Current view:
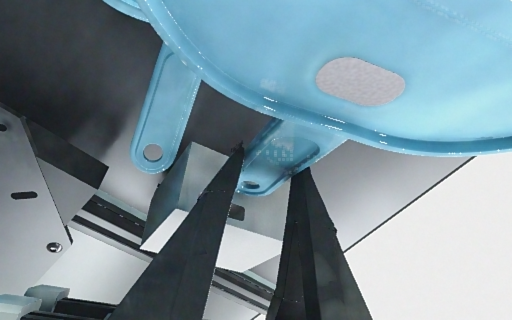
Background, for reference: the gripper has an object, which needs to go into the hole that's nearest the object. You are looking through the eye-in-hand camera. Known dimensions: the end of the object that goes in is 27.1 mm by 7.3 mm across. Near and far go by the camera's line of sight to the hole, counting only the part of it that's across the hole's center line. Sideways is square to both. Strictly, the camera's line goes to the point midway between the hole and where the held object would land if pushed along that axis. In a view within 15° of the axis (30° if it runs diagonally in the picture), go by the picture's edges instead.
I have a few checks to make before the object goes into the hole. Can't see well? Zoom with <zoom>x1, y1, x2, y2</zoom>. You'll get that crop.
<zoom>130, 10, 400, 280</zoom>
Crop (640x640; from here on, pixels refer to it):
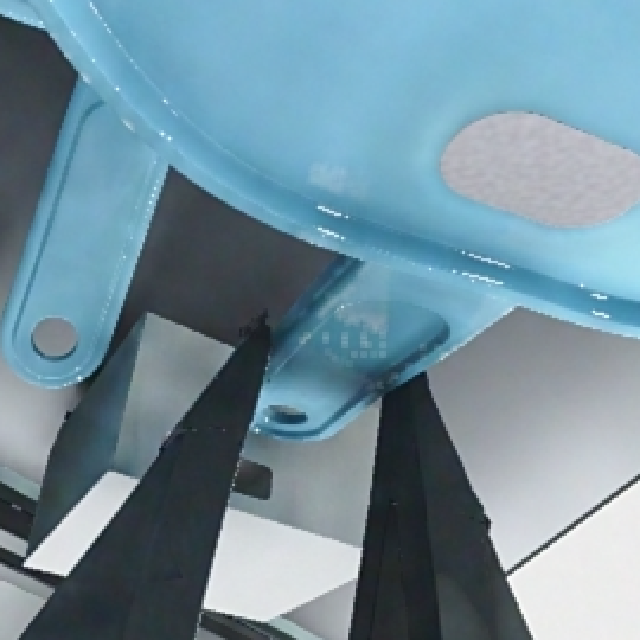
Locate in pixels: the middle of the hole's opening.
(218, 467)
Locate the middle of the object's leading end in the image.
(267, 425)
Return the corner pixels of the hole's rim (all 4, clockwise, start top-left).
(163, 430), (273, 468), (270, 504), (156, 467)
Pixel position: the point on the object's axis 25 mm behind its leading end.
(302, 393)
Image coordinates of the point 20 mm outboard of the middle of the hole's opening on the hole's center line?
(262, 430)
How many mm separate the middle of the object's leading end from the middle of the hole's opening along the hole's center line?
2 mm
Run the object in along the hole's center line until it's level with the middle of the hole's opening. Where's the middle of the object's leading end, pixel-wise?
(262, 429)
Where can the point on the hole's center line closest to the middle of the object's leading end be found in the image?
(222, 464)
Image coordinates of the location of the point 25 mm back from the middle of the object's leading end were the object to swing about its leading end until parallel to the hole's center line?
(324, 376)
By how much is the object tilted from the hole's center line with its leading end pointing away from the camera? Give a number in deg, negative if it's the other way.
18
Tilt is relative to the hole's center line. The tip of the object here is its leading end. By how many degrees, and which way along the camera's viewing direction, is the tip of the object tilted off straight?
18° away from the camera
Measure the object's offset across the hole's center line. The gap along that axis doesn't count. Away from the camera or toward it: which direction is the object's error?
Away from the camera.
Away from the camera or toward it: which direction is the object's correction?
Toward the camera.
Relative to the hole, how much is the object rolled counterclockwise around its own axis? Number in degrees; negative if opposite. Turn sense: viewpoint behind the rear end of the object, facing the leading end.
-1
